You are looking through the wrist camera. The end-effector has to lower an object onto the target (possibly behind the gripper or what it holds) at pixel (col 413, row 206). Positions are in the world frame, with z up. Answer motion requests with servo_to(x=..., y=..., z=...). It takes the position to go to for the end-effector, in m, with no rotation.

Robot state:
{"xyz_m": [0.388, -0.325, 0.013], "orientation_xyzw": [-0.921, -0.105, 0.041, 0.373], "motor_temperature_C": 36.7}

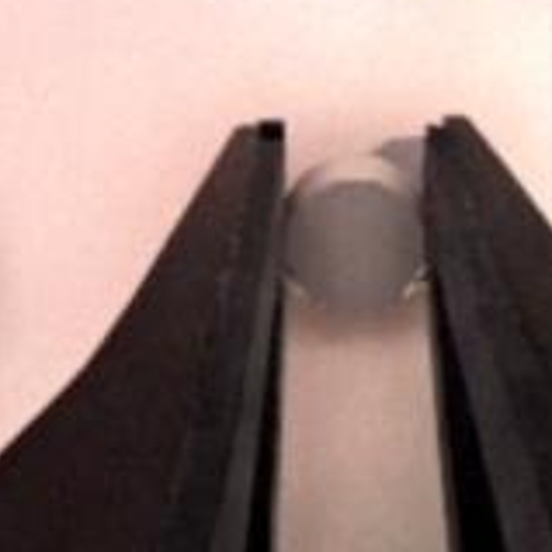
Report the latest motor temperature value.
36.7 C
